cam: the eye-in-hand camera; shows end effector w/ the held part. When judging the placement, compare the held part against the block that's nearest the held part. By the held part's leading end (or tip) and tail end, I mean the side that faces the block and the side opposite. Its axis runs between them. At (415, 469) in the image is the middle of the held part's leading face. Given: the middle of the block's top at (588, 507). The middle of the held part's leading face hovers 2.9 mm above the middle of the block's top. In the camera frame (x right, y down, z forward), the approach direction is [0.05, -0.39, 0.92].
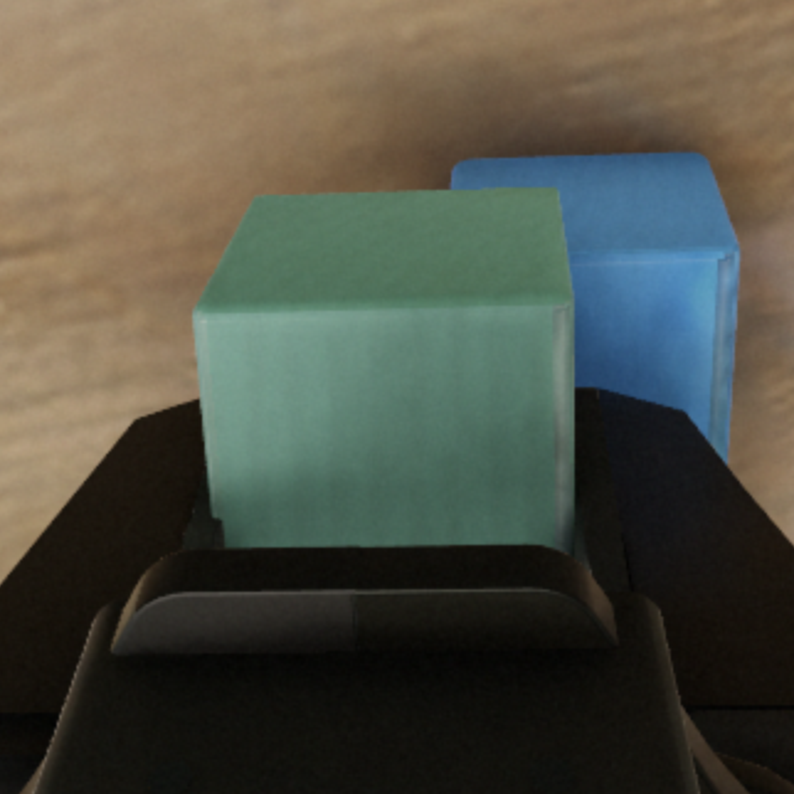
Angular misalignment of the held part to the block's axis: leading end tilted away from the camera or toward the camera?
Away
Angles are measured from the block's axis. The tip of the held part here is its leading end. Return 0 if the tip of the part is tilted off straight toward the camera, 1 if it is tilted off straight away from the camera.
1
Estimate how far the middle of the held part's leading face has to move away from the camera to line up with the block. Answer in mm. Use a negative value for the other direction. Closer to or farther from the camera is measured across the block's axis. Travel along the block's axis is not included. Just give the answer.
7.5
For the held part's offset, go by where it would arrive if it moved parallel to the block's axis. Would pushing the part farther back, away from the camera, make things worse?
No
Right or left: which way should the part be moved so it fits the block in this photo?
right
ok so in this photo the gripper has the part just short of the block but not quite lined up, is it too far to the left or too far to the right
too far to the left
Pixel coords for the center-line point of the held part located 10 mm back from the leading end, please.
(413, 518)
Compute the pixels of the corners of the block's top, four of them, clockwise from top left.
(443, 255), (743, 249), (714, 725), (458, 725)
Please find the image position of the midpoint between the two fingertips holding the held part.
(409, 502)
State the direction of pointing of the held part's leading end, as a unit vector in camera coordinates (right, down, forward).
[0.04, -0.32, 0.95]
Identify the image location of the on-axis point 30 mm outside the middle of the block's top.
(618, 703)
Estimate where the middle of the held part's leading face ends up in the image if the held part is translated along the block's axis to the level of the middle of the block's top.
(416, 454)
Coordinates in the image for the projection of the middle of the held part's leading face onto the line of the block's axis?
(590, 523)
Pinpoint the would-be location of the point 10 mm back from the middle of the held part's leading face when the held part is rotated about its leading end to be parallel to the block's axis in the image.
(413, 525)
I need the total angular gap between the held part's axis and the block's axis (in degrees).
4 degrees
